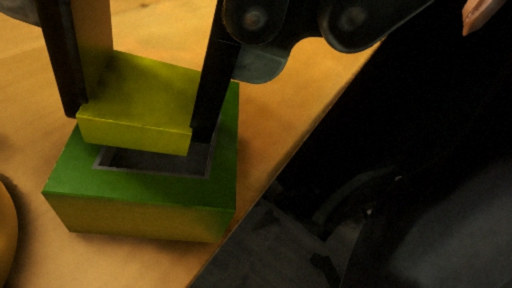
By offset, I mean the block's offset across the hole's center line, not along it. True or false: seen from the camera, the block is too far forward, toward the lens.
False

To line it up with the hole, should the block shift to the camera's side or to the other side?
the camera's side

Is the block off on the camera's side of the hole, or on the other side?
the other side

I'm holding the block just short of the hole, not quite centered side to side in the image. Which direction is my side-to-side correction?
Rightward.

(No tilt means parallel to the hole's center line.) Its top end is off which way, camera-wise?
Toward the camera.

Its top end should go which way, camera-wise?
Away from the camera.

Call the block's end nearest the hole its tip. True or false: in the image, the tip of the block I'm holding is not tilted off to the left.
False

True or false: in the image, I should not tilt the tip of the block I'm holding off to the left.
True
